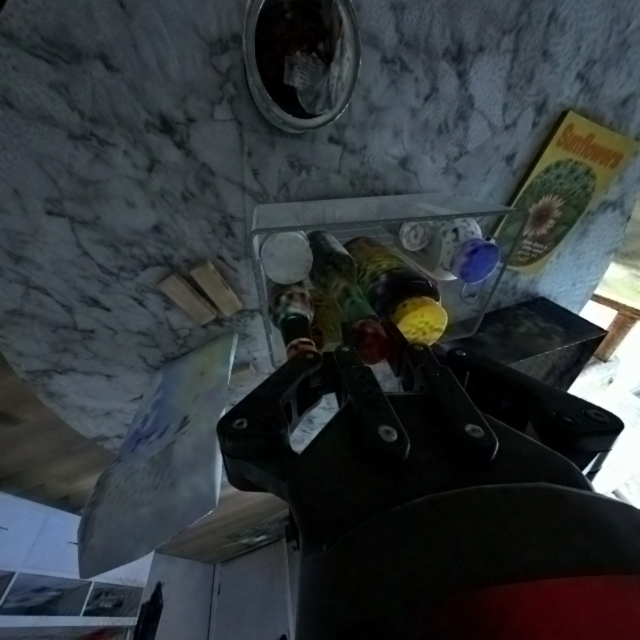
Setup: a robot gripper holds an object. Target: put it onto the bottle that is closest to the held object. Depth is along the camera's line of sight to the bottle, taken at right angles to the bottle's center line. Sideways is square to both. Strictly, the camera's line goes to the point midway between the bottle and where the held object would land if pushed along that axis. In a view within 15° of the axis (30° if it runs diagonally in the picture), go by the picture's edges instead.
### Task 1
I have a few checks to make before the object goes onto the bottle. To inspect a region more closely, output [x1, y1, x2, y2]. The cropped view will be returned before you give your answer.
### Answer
[310, 280, 410, 380]
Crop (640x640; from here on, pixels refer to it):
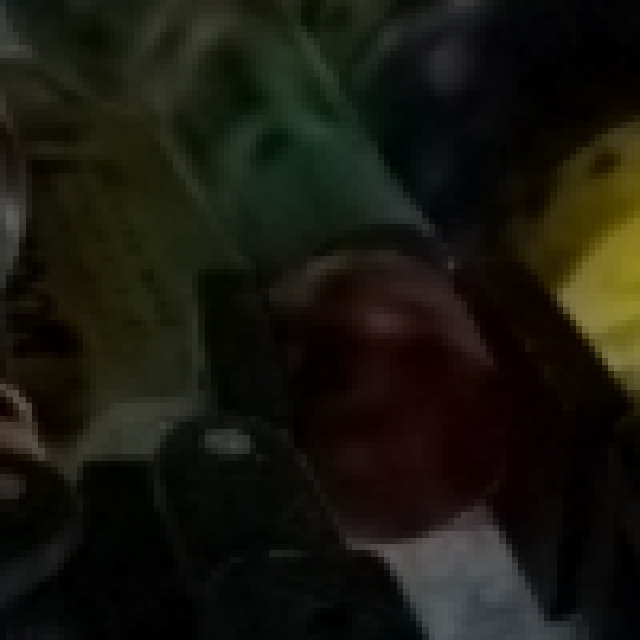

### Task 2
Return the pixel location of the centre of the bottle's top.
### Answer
(367, 301)

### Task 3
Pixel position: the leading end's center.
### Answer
(356, 351)

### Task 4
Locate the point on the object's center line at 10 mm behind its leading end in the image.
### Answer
(373, 400)

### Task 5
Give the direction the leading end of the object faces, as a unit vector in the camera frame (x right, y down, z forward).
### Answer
[-0.01, -0.45, 0.89]

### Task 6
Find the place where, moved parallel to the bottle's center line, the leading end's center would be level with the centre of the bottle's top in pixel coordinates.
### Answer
(326, 302)

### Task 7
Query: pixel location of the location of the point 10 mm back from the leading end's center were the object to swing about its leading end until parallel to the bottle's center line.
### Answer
(392, 411)

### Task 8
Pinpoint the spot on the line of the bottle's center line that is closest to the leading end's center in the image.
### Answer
(398, 349)

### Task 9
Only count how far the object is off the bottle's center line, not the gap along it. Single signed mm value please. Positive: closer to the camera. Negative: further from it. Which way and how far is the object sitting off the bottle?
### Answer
3

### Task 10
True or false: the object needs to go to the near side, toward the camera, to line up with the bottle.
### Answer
False

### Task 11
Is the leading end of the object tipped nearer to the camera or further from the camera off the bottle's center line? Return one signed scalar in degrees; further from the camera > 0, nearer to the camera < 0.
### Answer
14

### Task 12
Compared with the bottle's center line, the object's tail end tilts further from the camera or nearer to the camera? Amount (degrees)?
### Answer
14° nearer

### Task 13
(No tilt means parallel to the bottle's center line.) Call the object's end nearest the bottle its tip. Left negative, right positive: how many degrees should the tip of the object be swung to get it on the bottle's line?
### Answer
-6°

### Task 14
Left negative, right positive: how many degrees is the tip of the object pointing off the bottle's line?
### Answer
6°
